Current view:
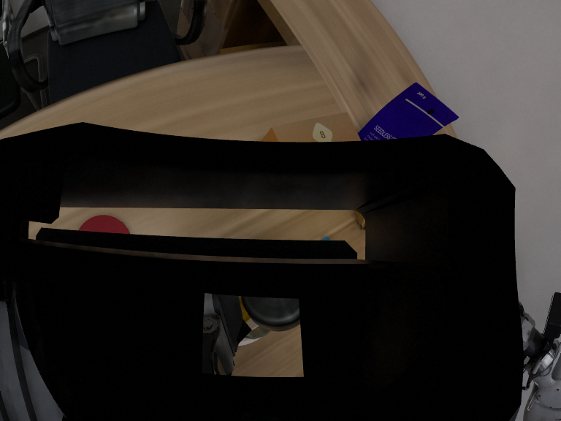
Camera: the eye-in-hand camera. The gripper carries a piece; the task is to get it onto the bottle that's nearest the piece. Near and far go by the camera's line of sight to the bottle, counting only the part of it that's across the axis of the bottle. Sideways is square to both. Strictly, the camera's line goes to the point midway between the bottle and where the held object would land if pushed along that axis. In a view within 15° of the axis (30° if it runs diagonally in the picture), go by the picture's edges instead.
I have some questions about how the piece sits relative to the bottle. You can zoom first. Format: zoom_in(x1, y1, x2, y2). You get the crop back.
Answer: zoom_in(160, 230, 330, 400)
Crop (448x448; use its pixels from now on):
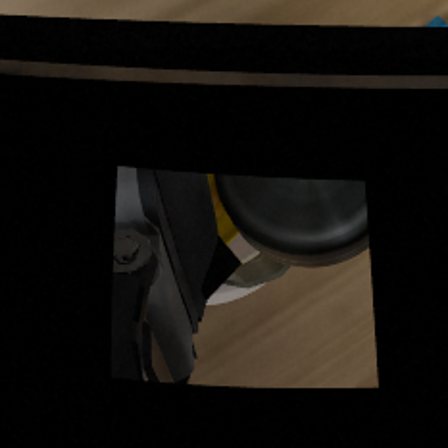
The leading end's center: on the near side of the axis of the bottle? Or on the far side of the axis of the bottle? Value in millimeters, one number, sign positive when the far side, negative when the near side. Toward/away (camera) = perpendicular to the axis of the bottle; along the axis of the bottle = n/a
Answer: +6
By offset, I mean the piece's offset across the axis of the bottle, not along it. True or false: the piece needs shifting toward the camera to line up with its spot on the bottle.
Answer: True
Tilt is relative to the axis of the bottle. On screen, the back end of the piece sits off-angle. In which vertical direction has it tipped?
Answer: Up
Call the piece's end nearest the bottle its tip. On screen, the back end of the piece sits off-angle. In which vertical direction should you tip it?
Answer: Down
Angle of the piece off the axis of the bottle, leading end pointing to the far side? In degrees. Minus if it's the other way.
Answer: +32
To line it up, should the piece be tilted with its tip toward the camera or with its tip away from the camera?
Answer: Tilt it 32° with its tip toward the camera.
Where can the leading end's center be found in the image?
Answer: (312, 181)
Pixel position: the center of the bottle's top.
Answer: (246, 220)
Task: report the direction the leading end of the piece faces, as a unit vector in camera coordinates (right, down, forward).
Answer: [0.05, 0.57, 0.82]
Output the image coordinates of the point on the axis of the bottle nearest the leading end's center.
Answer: (267, 231)
